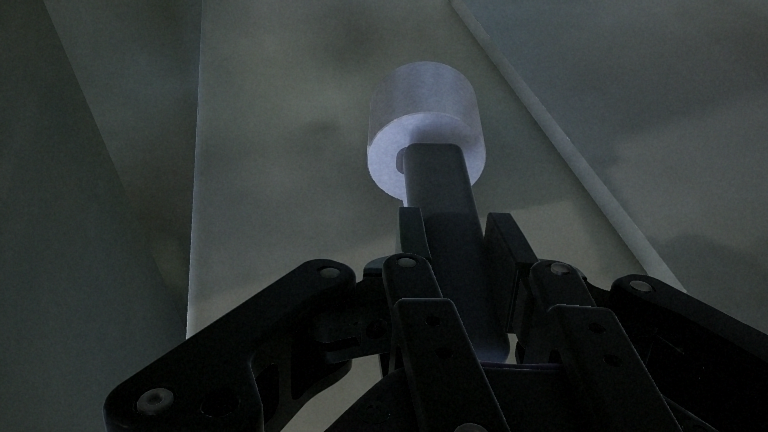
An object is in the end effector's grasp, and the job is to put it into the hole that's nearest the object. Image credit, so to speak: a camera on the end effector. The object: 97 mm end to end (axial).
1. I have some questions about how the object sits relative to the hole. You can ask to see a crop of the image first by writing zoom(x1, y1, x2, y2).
zoom(280, 50, 590, 360)
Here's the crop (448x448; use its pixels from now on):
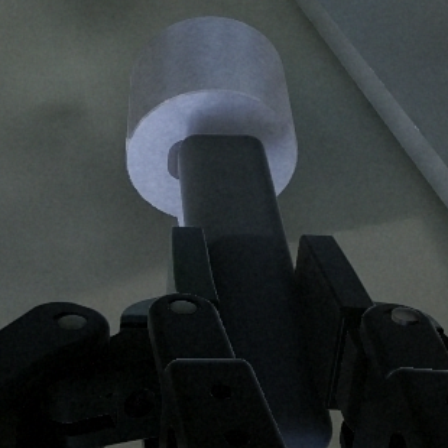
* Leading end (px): (219, 147)
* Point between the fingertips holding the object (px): (249, 272)
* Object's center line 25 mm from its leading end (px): (229, 206)
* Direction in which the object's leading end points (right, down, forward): [-0.04, -0.70, 0.71]
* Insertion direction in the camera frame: [0.02, -0.72, 0.69]
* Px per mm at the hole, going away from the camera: 2.5
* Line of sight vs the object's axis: 38.3 deg
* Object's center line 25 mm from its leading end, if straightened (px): (223, 208)
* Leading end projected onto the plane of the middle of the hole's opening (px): (218, 130)

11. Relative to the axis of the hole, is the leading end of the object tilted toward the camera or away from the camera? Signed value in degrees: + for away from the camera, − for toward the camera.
1.2

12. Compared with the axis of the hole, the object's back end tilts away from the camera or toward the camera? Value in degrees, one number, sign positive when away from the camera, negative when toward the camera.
-1.2

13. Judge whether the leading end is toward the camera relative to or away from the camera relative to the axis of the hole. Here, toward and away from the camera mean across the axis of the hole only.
Toward

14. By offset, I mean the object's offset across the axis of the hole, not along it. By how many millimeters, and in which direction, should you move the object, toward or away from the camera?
12 mm away from the camera

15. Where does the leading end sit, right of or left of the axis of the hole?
Right

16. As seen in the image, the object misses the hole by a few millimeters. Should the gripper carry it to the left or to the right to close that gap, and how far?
To the left, 3 mm

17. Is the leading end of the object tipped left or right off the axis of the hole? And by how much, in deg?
Left, 3.7 deg
